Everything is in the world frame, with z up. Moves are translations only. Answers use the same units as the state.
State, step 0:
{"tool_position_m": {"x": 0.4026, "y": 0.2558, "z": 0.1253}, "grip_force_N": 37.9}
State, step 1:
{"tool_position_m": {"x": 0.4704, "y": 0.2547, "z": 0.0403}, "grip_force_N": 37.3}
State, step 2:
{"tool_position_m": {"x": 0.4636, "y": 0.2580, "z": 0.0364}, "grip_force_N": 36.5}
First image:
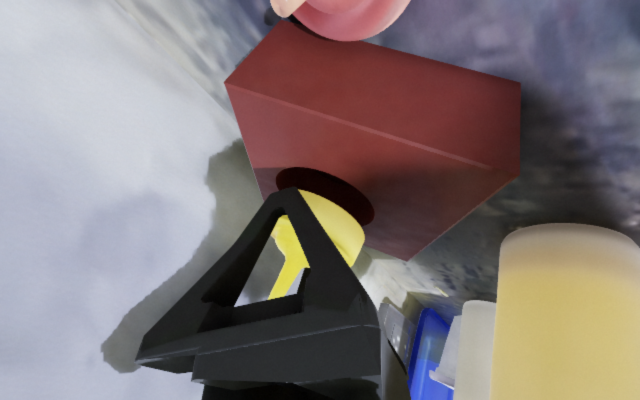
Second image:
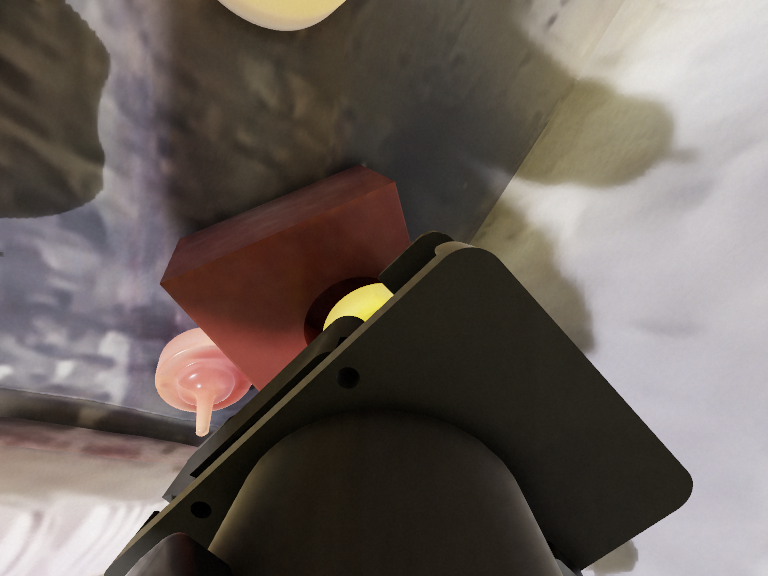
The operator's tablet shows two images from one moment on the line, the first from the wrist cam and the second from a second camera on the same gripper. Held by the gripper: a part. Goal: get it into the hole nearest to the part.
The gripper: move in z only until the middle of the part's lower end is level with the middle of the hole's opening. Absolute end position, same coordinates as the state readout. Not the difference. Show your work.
Now at {"x": 0.4636, "y": 0.2580, "z": 0.0364}
Move by {"x": 0.0000, "y": 0.0000, "z": -0.0091}
x: 0.4636 + 0.0000 = 0.4636
y: 0.2580 + 0.0000 = 0.2580
z: 0.0364 - 0.0091 = 0.0273
Final answer: {"x": 0.4636, "y": 0.2580, "z": 0.0273}

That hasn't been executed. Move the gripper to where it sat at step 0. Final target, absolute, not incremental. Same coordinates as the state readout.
{"x": 0.4026, "y": 0.2558, "z": 0.1253}

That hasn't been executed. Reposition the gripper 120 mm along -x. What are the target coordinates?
{"x": 0.3436, "y": 0.2580, "z": 0.0364}
